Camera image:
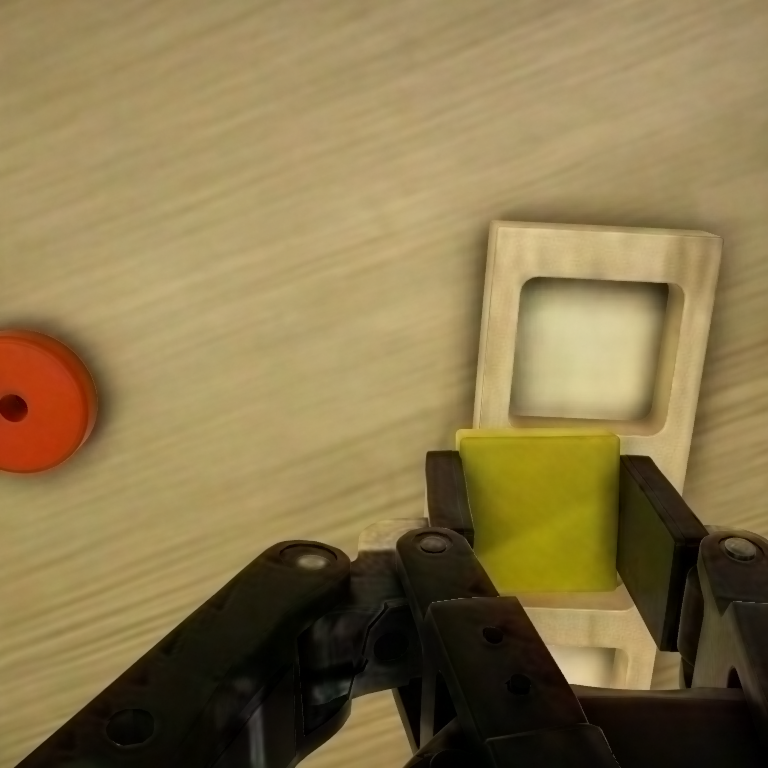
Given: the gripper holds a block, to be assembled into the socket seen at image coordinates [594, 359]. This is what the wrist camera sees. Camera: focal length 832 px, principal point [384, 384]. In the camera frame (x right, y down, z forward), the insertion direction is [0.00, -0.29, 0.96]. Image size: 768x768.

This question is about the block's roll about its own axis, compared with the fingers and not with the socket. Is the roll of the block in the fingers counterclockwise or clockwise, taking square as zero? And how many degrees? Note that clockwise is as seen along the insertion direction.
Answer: 2° counterclockwise

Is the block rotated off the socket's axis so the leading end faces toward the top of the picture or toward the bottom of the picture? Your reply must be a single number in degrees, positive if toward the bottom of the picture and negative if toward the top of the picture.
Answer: 10

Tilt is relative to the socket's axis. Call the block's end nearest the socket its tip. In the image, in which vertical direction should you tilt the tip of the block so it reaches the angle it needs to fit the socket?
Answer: Up

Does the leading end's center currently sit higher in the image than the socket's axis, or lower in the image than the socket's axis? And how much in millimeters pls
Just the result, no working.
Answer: 20.9 mm lower

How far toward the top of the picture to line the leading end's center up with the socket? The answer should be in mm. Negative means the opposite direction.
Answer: 20.9

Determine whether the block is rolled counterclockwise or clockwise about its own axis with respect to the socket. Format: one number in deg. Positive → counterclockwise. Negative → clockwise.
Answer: 3

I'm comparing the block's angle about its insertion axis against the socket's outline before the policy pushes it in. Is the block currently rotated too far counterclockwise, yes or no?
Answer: Yes.
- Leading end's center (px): [530, 502]
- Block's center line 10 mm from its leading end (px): [539, 515]
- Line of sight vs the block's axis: 18°
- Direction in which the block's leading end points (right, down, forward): [-0.01, -0.12, 0.99]
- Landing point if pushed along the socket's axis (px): [504, 438]
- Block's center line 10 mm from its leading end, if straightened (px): [538, 523]
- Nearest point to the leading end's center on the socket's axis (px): [639, 407]
